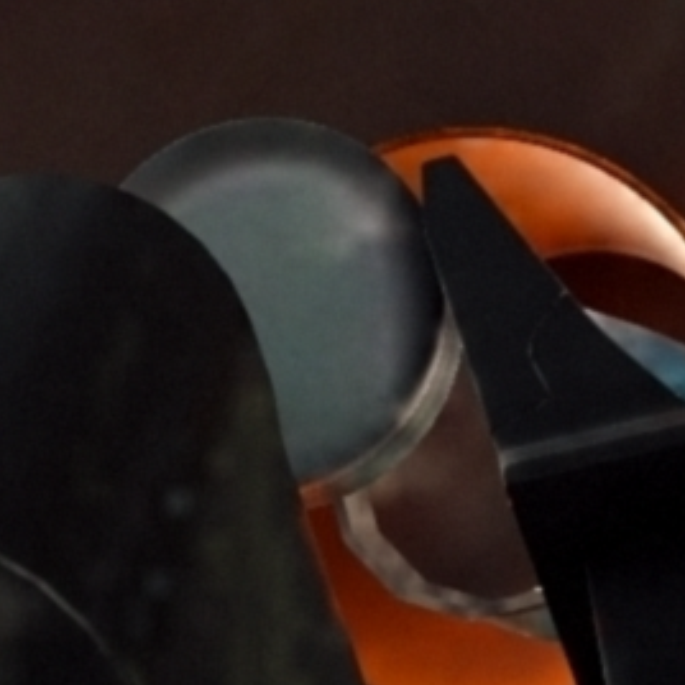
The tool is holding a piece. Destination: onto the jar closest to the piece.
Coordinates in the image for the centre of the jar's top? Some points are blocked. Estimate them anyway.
(468, 463)

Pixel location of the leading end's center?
(280, 326)

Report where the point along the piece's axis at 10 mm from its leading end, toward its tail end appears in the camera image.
(257, 305)

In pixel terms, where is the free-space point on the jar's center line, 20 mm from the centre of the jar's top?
(414, 467)

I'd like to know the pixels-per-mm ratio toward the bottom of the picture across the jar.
8.7

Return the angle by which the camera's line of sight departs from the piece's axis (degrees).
20

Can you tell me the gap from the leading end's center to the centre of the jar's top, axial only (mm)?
13.0

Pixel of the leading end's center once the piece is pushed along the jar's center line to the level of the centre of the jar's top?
(321, 332)

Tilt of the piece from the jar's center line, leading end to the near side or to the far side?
Far side

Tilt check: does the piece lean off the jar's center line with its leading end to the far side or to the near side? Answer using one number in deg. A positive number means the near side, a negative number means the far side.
-7

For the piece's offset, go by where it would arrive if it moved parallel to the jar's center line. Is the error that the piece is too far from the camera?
Yes

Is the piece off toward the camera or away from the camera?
away from the camera

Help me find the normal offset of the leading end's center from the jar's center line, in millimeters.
24.0
